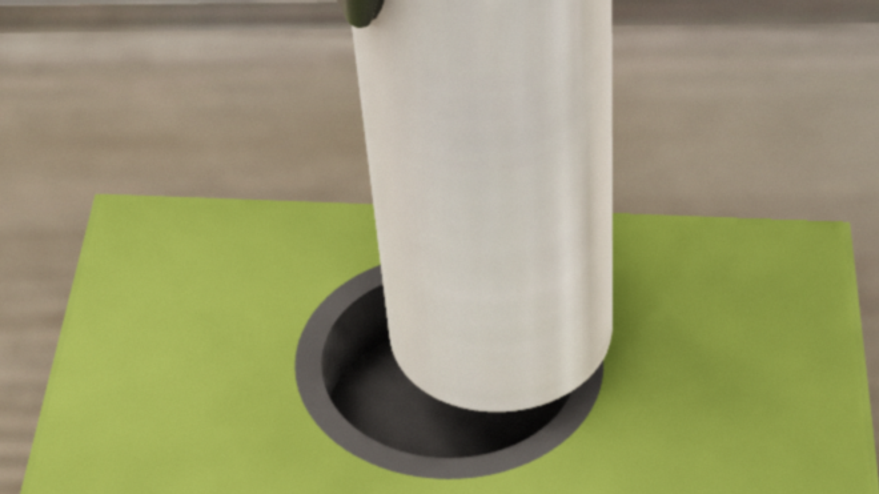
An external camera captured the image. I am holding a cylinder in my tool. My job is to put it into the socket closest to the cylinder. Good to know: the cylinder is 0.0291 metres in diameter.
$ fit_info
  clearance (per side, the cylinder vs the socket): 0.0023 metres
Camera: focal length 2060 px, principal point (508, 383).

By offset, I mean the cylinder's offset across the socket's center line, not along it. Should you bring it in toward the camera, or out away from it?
In toward the camera
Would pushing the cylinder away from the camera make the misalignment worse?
Yes
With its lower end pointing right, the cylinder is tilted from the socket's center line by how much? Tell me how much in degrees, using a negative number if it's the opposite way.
3.3
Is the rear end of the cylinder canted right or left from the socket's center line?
left
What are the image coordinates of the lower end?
(500, 328)
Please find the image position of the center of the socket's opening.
(449, 360)
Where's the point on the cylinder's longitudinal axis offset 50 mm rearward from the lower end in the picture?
(482, 25)
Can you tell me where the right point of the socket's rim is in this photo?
(577, 361)
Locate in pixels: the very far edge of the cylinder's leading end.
(500, 249)
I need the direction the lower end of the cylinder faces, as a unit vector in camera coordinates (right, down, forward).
[0.04, 0.66, 0.75]
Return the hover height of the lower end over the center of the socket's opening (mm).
4.4 mm
